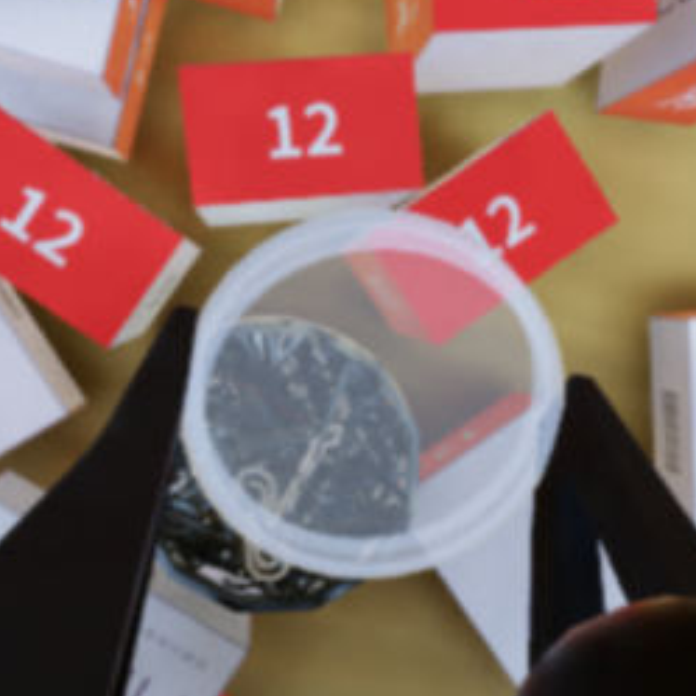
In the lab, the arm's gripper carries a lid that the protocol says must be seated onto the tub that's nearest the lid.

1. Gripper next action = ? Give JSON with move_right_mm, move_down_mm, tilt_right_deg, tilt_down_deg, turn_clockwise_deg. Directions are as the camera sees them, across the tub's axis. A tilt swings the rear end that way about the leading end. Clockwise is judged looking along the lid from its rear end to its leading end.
{"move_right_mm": -14.2, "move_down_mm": 14.2, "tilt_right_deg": 0, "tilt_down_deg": -16, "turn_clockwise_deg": 0}
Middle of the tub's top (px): (275, 471)
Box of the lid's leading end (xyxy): [183, 209, 551, 553]
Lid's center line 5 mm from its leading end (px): (374, 406)
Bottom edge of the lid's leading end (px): (366, 554)
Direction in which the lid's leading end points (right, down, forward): [-0.13, -0.40, 0.91]
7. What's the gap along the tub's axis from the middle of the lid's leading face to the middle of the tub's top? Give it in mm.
Unclear when looking along the axis: roughly 4 to 22 mm. A side view would settle it.
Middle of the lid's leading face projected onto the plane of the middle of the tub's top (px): (360, 384)
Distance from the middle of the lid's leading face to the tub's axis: 20.1 mm
